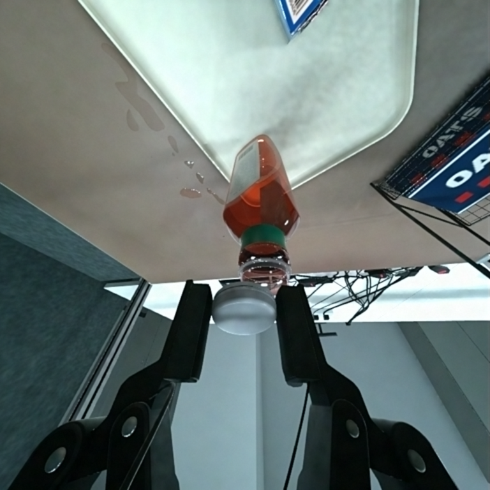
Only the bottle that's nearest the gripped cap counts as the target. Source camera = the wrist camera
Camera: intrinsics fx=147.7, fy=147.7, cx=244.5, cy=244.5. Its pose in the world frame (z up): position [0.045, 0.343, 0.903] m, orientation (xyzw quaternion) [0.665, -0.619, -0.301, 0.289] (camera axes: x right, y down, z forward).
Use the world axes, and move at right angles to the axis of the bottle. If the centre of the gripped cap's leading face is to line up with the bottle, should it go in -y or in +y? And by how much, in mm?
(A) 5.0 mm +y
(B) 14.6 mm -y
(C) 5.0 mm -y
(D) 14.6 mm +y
B

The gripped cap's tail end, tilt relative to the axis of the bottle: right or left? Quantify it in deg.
3.2° right

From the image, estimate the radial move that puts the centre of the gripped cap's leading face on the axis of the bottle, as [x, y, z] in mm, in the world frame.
[-3.7, -14.6, 0.0]

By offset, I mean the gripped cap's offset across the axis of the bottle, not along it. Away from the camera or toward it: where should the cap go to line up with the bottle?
Away from it

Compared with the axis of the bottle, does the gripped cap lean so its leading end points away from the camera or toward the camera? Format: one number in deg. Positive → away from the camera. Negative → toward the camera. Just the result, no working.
15.4

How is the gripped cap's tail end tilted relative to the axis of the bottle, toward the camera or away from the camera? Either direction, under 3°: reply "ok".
toward

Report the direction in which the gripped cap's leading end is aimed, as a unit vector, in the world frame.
[-0.27, 0.03, -0.96]

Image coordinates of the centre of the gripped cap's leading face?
(244, 302)

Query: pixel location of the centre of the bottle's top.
(264, 292)

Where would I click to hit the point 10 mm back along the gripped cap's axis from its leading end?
(244, 317)

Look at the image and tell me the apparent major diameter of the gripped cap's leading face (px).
61

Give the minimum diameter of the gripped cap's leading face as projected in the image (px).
38

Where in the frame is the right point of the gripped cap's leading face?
(274, 301)

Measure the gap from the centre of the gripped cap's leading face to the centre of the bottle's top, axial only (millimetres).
9.6

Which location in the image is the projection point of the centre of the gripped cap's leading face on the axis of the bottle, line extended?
(265, 305)

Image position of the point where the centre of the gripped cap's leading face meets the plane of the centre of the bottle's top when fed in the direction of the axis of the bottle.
(244, 288)
